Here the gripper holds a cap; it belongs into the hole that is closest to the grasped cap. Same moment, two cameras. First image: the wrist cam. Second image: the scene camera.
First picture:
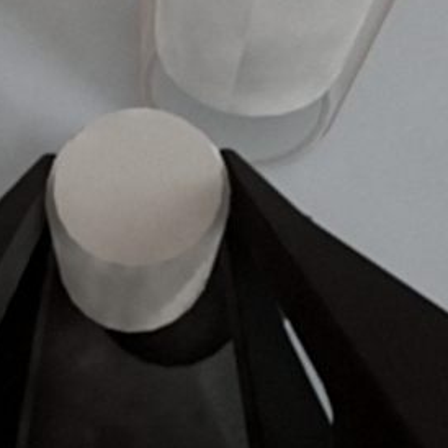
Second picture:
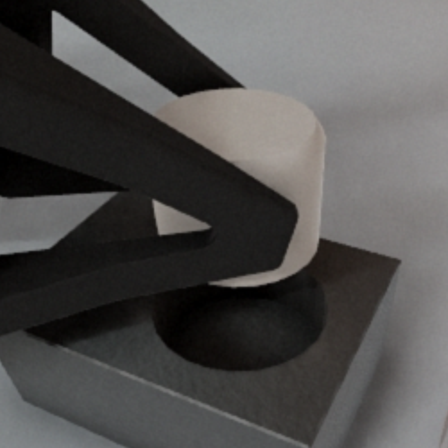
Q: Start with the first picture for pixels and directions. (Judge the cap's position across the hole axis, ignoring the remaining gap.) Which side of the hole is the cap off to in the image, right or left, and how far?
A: Left, 9 mm
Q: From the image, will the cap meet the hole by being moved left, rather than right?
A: No
